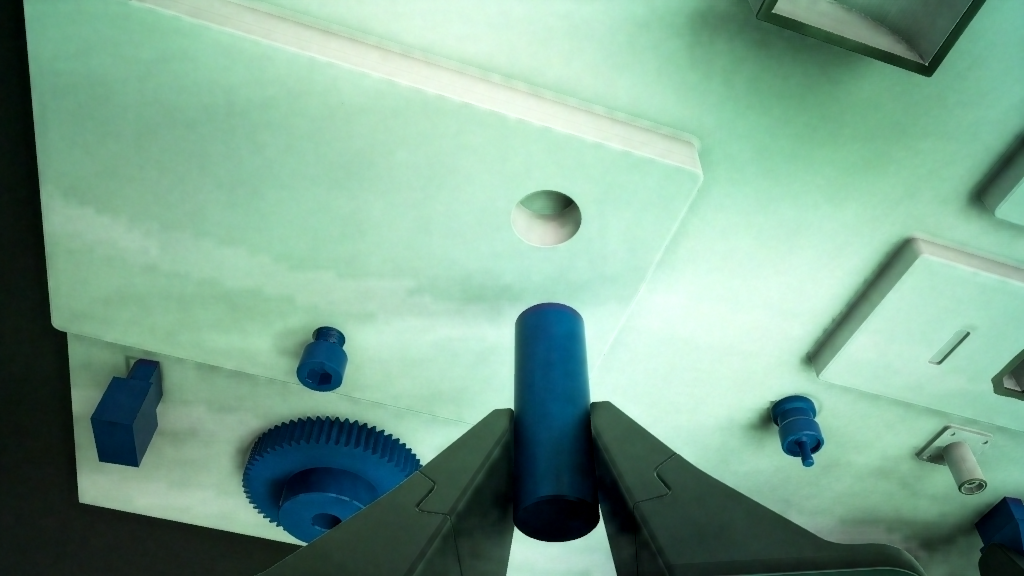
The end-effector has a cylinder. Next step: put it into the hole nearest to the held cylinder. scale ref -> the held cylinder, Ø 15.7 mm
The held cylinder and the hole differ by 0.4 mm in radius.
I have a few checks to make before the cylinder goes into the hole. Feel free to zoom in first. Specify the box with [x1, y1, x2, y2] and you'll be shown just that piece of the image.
[430, 66, 940, 576]
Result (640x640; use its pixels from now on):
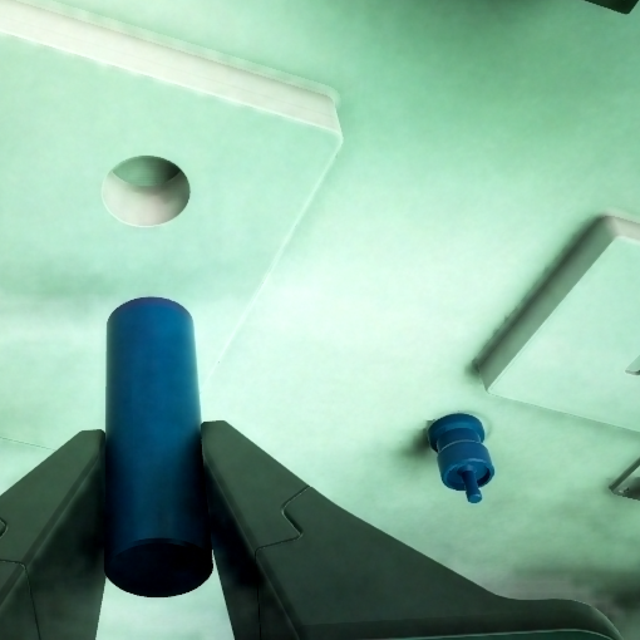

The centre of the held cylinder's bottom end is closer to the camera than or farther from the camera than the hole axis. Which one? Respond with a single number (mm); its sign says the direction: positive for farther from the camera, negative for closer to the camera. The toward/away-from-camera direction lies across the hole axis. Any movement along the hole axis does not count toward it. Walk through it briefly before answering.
Leading end at [150, 326], hole at [145, 192]
Gap along the axis ≈ 27.4 mm
Pushed straight in, it lands at [149, 230]
Its miss has a component of 38.3 px farther from the camera
Scale that way ≈ 4.06 px/mm
Offset = 38.3 / 4.06 = 9.4 mm
Final answer: 9.4

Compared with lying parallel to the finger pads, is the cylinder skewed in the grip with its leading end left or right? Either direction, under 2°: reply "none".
none

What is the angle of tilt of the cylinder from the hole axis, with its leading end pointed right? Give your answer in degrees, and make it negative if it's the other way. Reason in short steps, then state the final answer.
Leading end at [150, 326]
30 mm back along its center line: [154, 463]
If it were straight, that would be at [150, 459]
The difference has a component of 4.5 px right
At about 6.38 px/mm, that's 4.5 / 6.38 = 0.7 mm
Its back end leans asin(0.7 / 30) = 1° that way, so its leading end points left
Final answer: -1

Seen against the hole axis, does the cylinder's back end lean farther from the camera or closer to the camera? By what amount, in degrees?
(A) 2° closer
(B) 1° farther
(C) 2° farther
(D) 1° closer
C

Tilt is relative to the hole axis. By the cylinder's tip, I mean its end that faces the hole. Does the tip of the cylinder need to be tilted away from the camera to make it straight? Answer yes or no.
yes

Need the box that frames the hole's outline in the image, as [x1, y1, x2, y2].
[102, 156, 189, 226]

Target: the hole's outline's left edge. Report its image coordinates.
[102, 192]

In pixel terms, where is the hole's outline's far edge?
[146, 227]

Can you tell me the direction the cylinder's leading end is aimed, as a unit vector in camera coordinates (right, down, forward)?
[0.01, -0.68, 0.73]

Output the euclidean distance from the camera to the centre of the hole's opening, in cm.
19.7 cm
